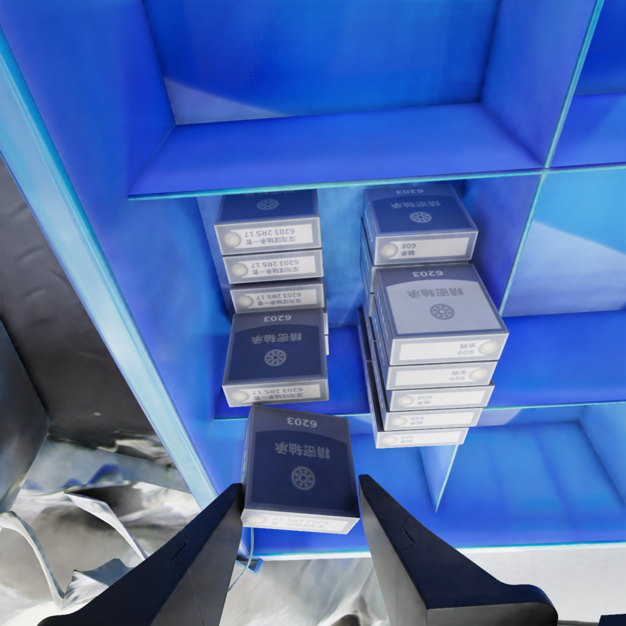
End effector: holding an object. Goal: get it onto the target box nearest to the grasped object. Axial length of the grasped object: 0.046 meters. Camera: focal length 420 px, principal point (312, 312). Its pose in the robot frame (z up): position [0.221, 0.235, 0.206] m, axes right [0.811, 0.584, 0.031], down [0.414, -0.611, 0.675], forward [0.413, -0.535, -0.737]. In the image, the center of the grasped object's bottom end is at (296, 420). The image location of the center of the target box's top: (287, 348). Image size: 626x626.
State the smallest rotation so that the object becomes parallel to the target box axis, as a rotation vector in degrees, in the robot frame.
[1, 0, 0]
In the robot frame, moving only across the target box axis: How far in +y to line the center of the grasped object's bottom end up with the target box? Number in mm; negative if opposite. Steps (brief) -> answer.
Move right ≈ -4.9 mm, along [0.83, 0.55, 0.00]
Move away from the camera ≈ 2.0 mm, along [0.55, -0.83, 0.00]
y: -4.9 × 0.55 + 2.0 × -0.83 = -4.4 mm
Answer: -4.4
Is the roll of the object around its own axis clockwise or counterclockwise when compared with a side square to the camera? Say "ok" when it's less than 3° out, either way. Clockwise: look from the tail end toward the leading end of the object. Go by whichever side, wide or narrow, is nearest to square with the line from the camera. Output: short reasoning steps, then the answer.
Across its leading end, its midline runs from (248, 414) to (342, 426)
Square to the camera, that would run from (247, 421) to (345, 419)
So it's rolled about 16° clockwise
Answer: Clockwise
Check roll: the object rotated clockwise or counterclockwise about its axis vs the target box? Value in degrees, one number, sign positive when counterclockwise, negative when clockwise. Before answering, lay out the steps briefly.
Across its leading end, its midline runs from (248, 414) to (342, 426)
Matched to the target box, that would run from (248, 424) to (345, 416)
So it's rolled about 20° clockwise
Answer: -20
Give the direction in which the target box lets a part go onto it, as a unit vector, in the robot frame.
[0.00, 0.00, -1.00]
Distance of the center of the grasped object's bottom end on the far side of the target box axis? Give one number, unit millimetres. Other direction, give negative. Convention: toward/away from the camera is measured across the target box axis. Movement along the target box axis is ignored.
-2.0
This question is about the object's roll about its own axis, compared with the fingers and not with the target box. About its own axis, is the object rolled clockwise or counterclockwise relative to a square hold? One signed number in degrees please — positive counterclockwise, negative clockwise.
-20
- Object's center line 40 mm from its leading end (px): (298, 508)
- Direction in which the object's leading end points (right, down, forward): [-0.04, -0.66, 0.75]
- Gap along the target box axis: 47.0 mm
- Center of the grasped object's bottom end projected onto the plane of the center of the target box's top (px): (296, 346)
